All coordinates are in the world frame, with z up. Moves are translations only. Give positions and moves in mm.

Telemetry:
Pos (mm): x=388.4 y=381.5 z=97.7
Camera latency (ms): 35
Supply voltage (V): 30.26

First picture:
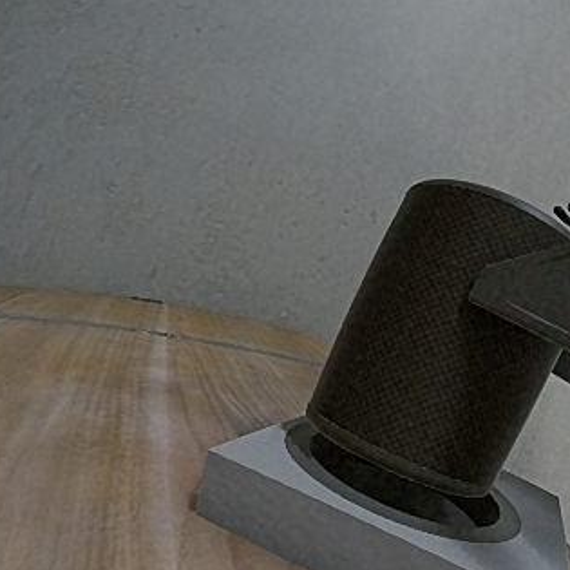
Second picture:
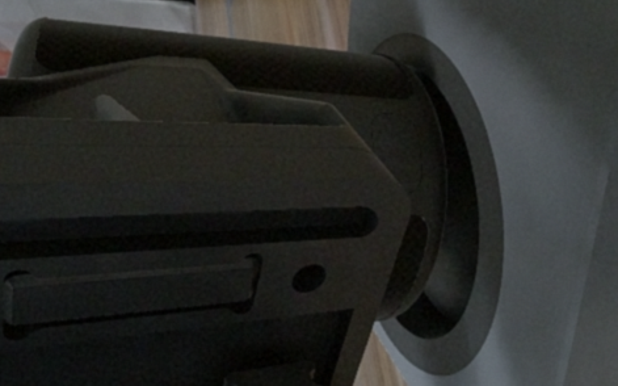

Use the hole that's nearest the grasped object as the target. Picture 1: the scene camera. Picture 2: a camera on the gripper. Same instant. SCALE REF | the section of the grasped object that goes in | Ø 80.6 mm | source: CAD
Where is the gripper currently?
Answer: x=388.4 y=381.5 z=97.7
